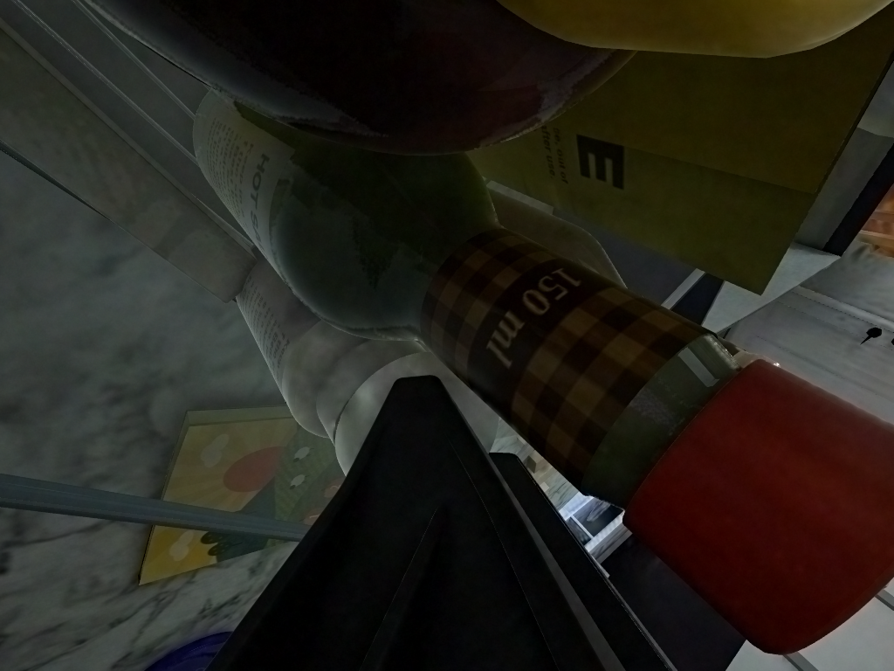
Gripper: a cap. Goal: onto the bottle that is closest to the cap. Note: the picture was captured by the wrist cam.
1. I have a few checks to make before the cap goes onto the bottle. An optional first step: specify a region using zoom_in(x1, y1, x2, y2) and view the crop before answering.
zoom_in(270, 290, 510, 530)
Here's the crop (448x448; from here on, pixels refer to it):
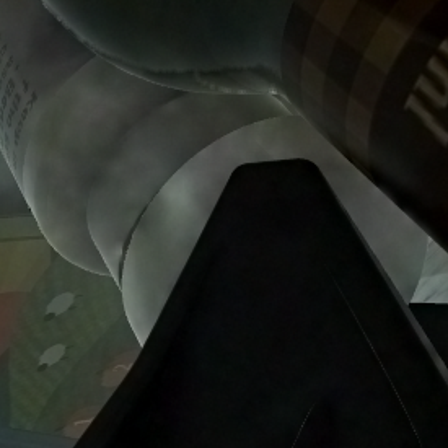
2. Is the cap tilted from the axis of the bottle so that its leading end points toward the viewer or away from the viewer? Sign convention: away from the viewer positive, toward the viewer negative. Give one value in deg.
9
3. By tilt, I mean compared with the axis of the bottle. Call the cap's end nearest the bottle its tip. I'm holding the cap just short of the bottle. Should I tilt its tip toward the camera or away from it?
Toward the camera.
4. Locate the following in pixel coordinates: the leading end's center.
(261, 243)
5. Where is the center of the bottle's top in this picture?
(236, 231)
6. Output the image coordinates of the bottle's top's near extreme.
(186, 165)
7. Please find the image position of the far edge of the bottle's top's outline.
(275, 281)
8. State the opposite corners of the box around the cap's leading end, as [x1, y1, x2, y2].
[120, 115, 378, 360]
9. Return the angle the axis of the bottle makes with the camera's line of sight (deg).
54 degrees
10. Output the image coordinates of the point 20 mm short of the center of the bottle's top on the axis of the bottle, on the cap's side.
(301, 318)
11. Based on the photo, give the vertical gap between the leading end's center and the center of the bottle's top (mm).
5.0 mm
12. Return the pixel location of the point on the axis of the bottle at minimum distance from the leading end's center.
(251, 251)
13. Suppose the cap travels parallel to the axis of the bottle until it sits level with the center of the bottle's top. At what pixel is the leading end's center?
(246, 224)
